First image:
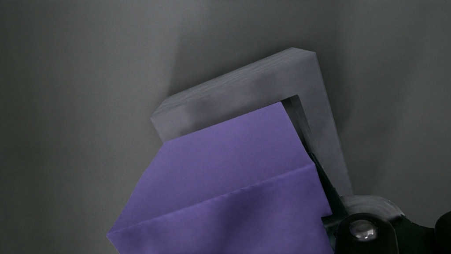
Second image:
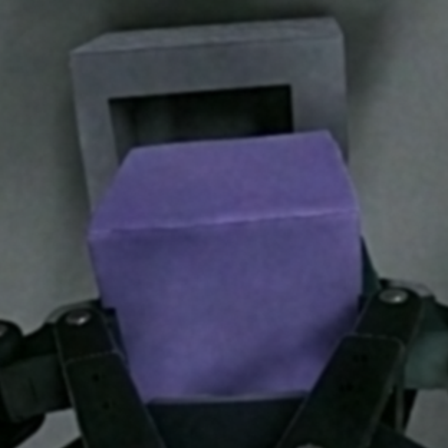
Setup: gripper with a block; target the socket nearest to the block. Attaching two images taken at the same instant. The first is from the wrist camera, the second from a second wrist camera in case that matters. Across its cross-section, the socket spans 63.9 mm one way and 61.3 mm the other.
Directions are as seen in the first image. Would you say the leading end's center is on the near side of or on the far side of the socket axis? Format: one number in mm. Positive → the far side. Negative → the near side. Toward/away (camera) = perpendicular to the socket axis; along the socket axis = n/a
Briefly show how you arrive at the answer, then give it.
The first image: leading end at (242, 173), socket at (262, 159)
The second image: leading end at (236, 222), socket at (206, 174)
Let g be the gap along the axis, d the offset away from the first image's camera, and s the offset to the right in the first image
s ≈ -12.6 mm
In the first image it looks 3.4 mm out along the axis: 0.46 g + 0.88 d + 0.07 s = 3.4
In the second image it looks 11.4 mm out along the axis: 0.38 g - 0.89 d + 0.26 s = 11.4
Solving: g = 22.5 mm, d = -6.9 mm
Final answer: -6.9
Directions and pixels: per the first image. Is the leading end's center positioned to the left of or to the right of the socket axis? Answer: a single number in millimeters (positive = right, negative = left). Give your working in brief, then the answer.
Leading end at (242, 173), socket at (262, 159)
Gap along the axis ≈ 22.4 mm
Pushed straight in, it lands at (239, 154)
Its miss has a component of 21.5 px left
Scale that way ≈ 1.71 px/mm
Offset = 21.5 / 1.71 = 12.6 mm
Final answer: -12.6
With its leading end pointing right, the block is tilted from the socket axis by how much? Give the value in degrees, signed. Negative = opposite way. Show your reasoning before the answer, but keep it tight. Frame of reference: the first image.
Leading end at (242, 173)
30 mm back along its center line: (241, 210)
If it were straight, that would be at (247, 210)
The difference has a component of 6.3 px left
At about 2.49 px/mm, that's 6.3 / 2.49 = 2.5 mm
Its tail end leans asin(2.5 / 30) = 5° that way, so its leading end points right
Final answer: 5
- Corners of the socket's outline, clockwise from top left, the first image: (193, 133), (300, 92), (328, 184), (232, 217)
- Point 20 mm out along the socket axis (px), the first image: (268, 176)
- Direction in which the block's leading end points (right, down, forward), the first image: [0.07, -0.34, 0.94]
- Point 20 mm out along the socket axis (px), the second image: (199, 197)
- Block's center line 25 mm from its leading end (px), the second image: (236, 260)
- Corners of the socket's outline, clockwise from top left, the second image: (107, 95), (290, 84), (300, 246), (130, 251)
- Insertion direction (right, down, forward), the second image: [0.07, -0.19, 0.98]
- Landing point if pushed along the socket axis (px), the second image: (241, 195)
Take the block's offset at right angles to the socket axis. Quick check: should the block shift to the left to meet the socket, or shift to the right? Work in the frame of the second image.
It should shift to the left.
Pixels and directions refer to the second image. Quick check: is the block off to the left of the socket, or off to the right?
It's off to the right.
